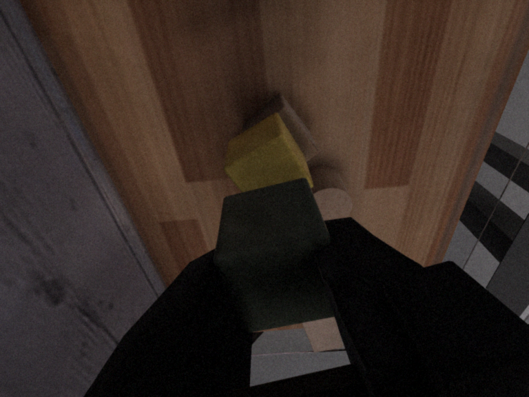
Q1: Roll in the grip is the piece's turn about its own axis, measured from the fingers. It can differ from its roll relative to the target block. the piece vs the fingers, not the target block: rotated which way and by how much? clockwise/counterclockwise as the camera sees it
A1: clockwise, 5.7°

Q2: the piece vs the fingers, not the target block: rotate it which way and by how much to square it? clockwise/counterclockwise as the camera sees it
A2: counterclockwise, 5.7°

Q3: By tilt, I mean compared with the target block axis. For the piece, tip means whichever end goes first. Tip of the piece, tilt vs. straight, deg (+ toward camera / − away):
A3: -4.9°

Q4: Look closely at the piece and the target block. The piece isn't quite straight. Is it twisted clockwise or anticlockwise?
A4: clockwise

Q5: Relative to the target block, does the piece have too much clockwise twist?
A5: Yes.

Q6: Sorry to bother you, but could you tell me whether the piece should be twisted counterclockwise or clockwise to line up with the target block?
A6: Counterclockwise
